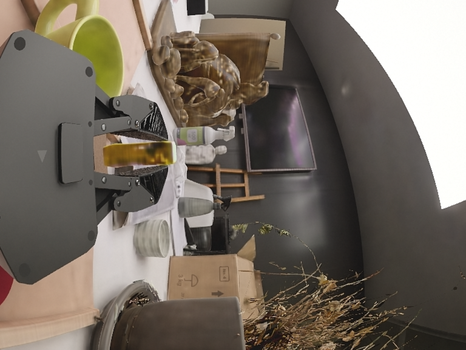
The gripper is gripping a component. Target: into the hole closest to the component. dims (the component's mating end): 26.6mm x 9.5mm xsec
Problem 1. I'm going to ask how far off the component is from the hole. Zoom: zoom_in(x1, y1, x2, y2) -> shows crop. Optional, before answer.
zoom_in(40, 100, 180, 240)
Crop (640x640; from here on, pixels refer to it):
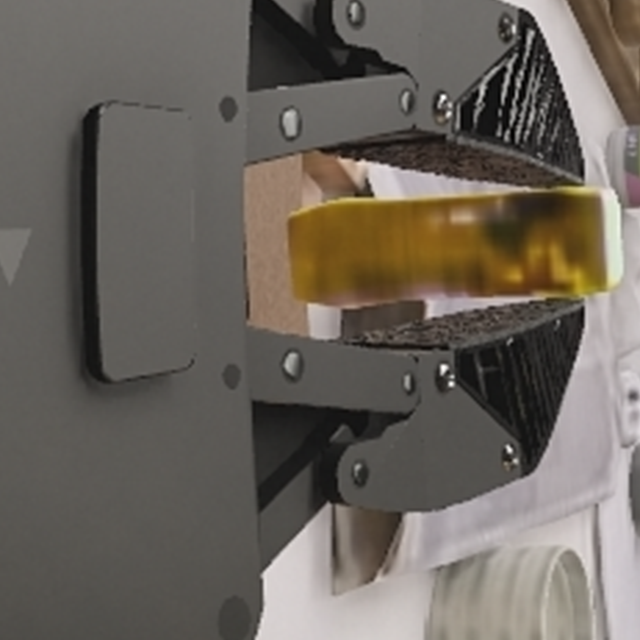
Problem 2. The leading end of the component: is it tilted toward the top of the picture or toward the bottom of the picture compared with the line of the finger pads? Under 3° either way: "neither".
neither
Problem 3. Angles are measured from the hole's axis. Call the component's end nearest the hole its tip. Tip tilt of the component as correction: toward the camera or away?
As correction, the tip should be tilted 11° toward the camera.
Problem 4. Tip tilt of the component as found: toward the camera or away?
As found, the tip is tilted 11° away from the camera.
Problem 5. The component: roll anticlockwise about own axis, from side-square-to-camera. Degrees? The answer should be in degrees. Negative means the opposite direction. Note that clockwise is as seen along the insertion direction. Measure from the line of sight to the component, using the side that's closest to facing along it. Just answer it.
4
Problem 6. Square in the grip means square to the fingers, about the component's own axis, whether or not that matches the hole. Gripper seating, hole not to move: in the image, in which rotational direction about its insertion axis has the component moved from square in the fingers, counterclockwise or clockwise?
Counterclockwise
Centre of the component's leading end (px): [297, 256]
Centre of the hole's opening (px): [231, 265]
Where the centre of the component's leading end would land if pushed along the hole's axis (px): [235, 262]
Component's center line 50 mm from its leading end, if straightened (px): [468, 243]
